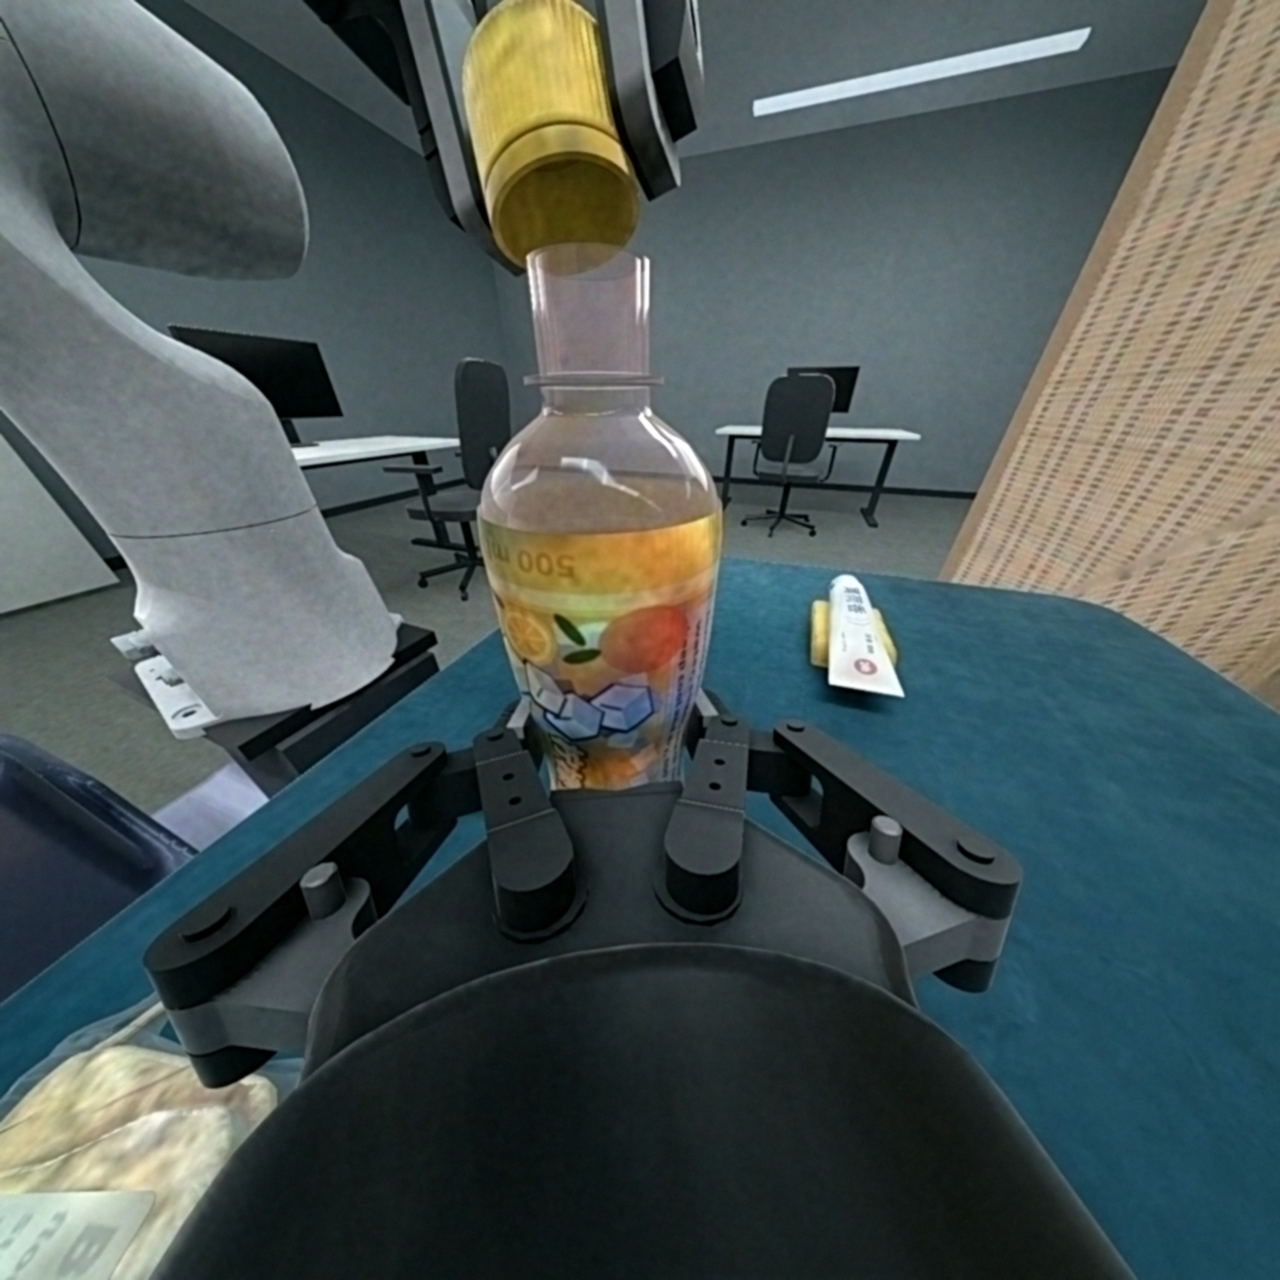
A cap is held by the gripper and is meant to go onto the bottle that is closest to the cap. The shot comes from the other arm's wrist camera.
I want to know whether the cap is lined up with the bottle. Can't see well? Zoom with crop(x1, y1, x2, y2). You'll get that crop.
crop(390, 0, 810, 420)
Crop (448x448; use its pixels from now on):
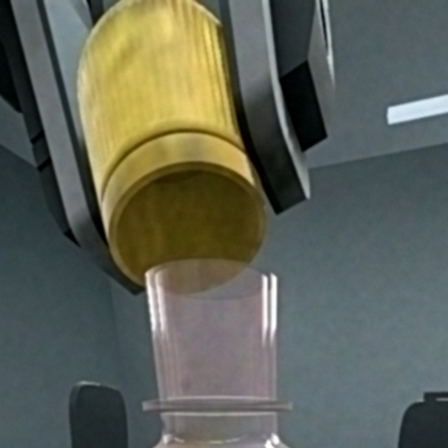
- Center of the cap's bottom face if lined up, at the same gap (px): [209, 231]

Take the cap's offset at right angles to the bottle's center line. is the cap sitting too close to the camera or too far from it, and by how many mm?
too far from the camera, 5 mm

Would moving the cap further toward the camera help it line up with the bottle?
Yes
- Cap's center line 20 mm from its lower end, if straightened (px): [177, 67]

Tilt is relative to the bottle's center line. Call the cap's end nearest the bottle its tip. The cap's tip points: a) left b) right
b

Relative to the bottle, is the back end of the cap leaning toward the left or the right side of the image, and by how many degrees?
Toward the left side, 9 degrees
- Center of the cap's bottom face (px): [189, 240]
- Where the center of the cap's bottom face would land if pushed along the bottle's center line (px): [192, 287]

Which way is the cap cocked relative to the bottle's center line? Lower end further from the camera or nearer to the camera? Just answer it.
Nearer

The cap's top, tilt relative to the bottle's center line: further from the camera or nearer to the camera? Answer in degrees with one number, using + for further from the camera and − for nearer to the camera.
17
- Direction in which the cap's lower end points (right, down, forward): [0.19, 0.94, 0.28]

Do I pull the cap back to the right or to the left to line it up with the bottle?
right

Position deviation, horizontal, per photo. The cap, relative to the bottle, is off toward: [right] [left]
Left
